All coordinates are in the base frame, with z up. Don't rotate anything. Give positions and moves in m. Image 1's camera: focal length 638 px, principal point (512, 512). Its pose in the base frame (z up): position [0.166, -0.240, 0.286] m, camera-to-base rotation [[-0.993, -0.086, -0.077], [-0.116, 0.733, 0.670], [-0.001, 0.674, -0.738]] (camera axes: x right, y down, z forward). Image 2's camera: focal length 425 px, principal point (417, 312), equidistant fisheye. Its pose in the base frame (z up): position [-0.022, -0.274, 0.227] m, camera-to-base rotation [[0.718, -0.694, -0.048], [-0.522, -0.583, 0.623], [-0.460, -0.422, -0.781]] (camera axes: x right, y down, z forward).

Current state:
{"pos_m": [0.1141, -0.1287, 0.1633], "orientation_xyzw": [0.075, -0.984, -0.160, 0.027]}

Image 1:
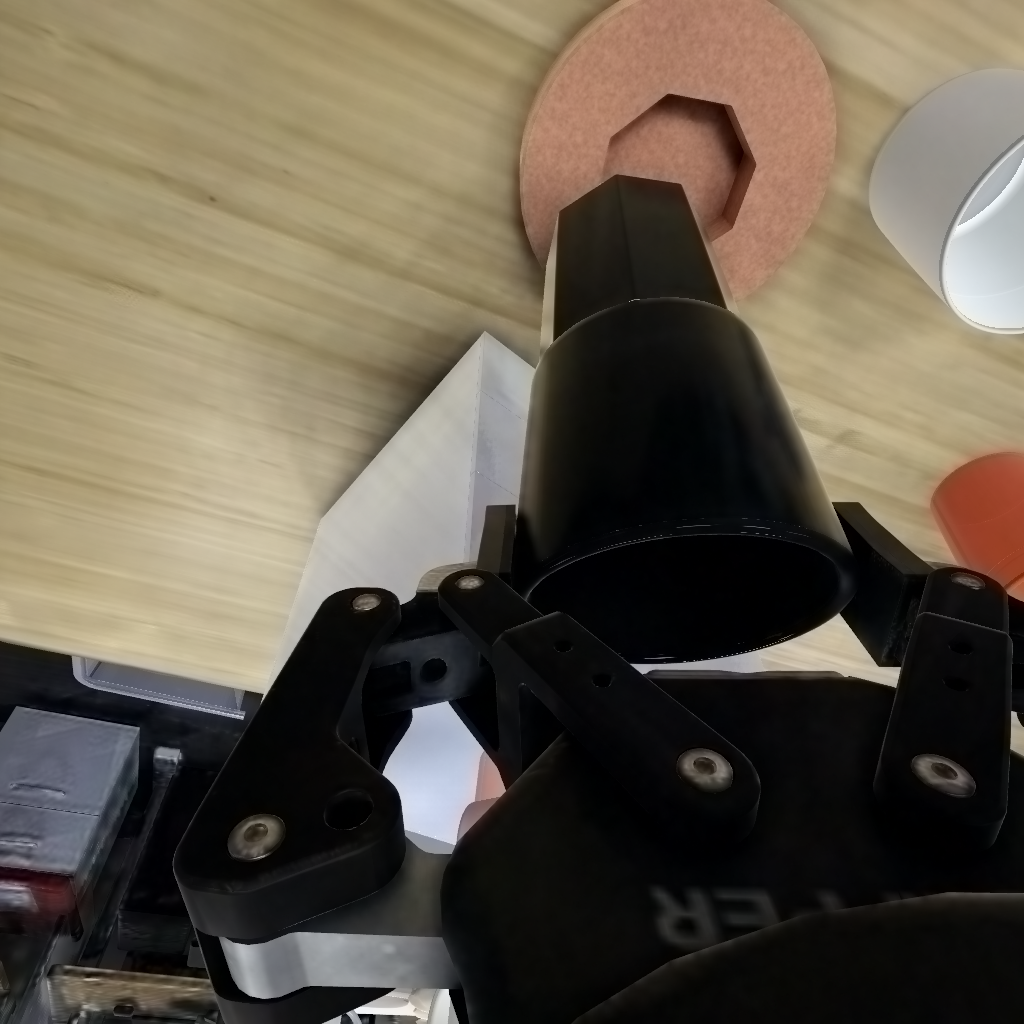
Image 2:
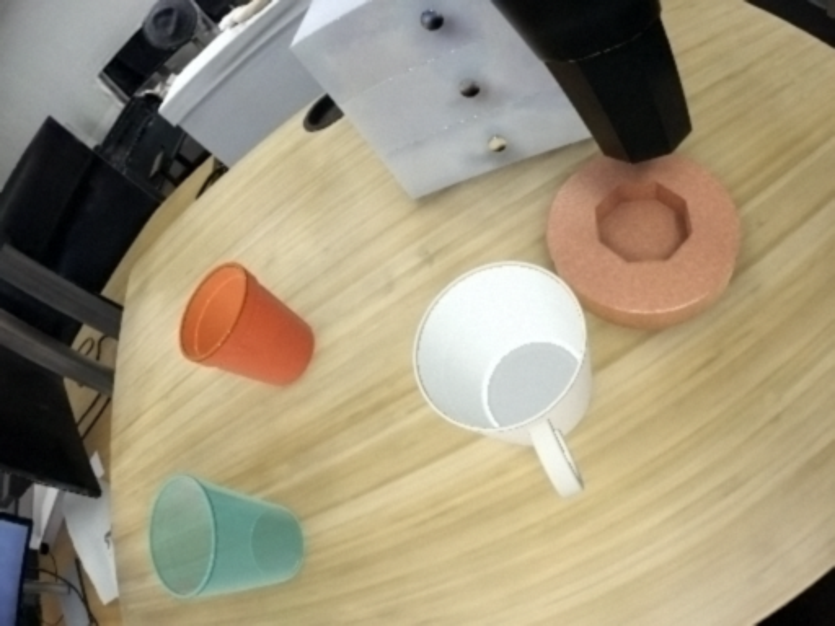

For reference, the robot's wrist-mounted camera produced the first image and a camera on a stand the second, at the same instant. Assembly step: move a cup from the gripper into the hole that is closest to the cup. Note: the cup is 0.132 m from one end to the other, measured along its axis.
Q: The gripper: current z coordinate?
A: 0.1633 m
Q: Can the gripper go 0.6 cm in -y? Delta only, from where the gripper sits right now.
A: [0.0000, -0.0060, 0.0000]
